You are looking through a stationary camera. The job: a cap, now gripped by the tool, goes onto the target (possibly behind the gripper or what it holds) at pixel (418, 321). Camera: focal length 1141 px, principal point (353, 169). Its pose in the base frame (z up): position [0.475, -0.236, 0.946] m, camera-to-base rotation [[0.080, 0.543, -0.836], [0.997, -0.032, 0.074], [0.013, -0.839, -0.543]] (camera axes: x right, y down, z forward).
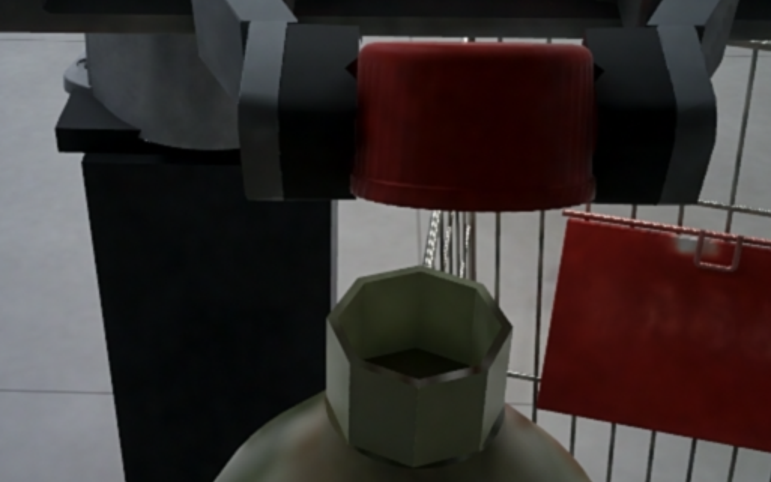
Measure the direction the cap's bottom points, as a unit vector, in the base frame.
[0.43, -0.03, -0.90]
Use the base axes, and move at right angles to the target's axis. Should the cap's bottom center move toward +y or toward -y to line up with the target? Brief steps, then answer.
Move to the right ≈ -5.7 mm, along [0.19, 0.98, 0.00]
Move further from the camera ≈ -0.7 mm, along [-0.98, 0.19, 0.00]
y: -5.7 × 0.98 + -0.7 × 0.19 = -5.7 mm
Final answer: -y
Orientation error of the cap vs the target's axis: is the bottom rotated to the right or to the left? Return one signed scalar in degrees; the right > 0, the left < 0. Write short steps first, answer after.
Bottom at (471, 193)
10 mm back along its center line: (473, 114)
If it were straight, that would be at (476, 125)
The difference has a component of 3.9 px to the left
At about 8.08 px/mm, that's 3.9 / 8.08 = 0.5 mm
Its back end leans asin(0.5 / 10) = 3° that way, so its bottom points to the right
Final answer: 3
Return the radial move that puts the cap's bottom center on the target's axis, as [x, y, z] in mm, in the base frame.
[-0.4, -5.8, 0.0]
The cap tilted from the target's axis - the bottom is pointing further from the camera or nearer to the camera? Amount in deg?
26 deg nearer
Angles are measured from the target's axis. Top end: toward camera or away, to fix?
toward
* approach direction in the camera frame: [-0.01, 0.84, 0.54]
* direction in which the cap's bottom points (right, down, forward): [-0.01, 0.99, 0.13]
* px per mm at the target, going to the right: 7.3
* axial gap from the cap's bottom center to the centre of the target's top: 21.4 mm
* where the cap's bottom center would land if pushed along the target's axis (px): (460, 321)
